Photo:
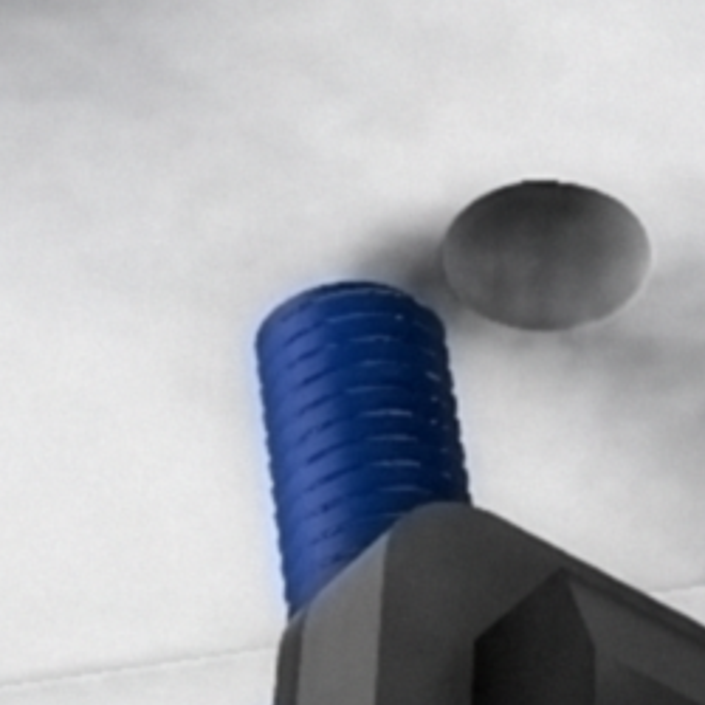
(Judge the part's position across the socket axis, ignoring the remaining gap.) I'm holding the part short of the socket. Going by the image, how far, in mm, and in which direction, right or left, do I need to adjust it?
8.4 mm, right
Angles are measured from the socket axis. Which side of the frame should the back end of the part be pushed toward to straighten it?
Left
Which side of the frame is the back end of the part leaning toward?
Right
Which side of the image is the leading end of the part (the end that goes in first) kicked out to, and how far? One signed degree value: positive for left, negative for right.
8.3°
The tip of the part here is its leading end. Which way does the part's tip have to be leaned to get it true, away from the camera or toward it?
Away
